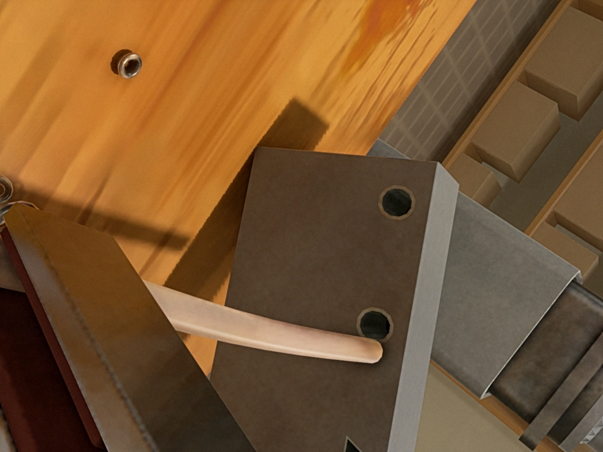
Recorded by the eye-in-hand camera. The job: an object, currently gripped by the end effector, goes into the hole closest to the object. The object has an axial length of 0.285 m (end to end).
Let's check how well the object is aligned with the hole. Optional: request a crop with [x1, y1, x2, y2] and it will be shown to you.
[300, 280, 430, 410]
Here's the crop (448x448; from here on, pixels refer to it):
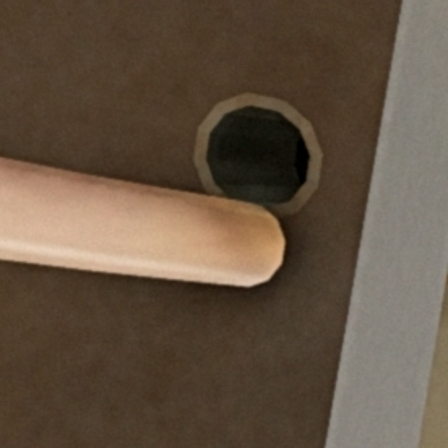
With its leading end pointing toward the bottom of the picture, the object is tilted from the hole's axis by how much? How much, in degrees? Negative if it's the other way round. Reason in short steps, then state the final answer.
Leading end at (246, 243)
30 mm back along its center line: (117, 227)
If it were straight, that would be at (143, 247)
The difference has a component of 19.0 px toward the top of the picture
At about 10.85 px/mm, that's 19.0 / 10.85 = 1.8 mm
Its rear end leans asin(1.8 / 30) = 3° that way, so its leading end points toward the bottom of the picture
=> 3
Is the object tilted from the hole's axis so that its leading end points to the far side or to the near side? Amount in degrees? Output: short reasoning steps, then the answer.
If it were straight, the object would be seen about 19° from end-on
It's seen about 24° from end-on
Its rear end leans 24 - 19 = 5° to the far side, so its leading end points to the near side
=> 5° to the near side
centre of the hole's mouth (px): (257, 156)
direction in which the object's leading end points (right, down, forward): [0.50, 0.22, 0.84]
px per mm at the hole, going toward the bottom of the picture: 9.4
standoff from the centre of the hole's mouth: 3.9 mm
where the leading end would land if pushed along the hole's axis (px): (258, 243)
